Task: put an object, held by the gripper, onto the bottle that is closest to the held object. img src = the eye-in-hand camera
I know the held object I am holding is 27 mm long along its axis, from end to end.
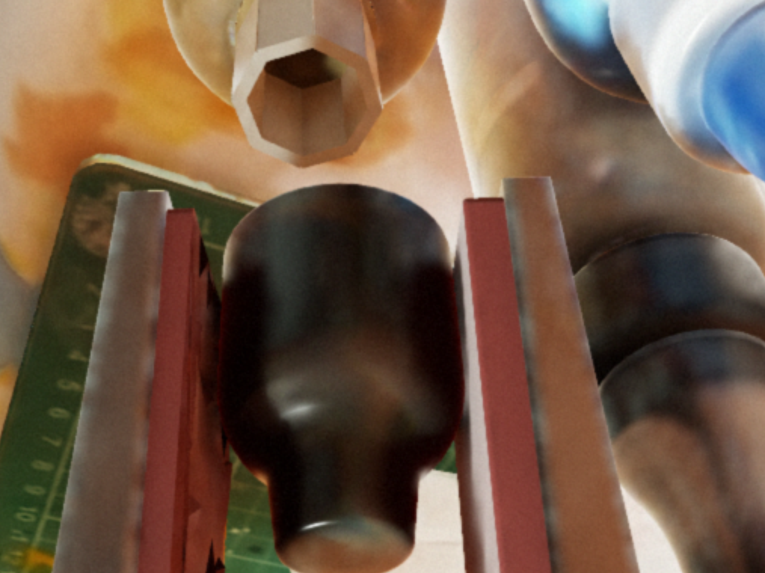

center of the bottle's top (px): (307, 104)
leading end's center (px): (337, 261)
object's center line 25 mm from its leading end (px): (345, 527)
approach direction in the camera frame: [-0.03, -0.66, 0.75]
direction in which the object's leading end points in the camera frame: [-0.02, -0.78, 0.62]
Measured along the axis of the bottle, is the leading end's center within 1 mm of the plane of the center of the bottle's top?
no
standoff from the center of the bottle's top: 21 mm
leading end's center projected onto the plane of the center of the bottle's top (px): (331, 135)
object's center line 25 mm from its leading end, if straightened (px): (348, 492)
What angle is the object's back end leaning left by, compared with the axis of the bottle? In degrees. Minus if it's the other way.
1
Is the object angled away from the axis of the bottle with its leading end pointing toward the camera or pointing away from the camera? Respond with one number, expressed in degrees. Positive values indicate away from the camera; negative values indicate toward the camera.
-10
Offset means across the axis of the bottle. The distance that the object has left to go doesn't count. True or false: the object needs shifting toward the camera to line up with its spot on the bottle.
True
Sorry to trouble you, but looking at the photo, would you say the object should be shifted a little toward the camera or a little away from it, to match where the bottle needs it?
toward
